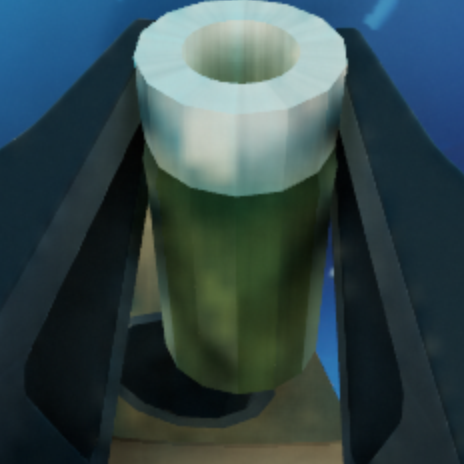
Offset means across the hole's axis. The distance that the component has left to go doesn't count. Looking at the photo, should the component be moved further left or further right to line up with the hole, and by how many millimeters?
Further left, 7.2 mm

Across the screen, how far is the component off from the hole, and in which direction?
7.2 mm to the right

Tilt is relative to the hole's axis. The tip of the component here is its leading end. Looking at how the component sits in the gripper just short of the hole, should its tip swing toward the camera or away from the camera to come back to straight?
Its tip should swing 18.0° toward the camera.

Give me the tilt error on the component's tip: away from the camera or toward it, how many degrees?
Away from the camera, 18.0°

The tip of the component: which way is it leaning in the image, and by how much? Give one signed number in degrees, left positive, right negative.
-10.9°

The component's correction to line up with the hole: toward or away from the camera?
Toward
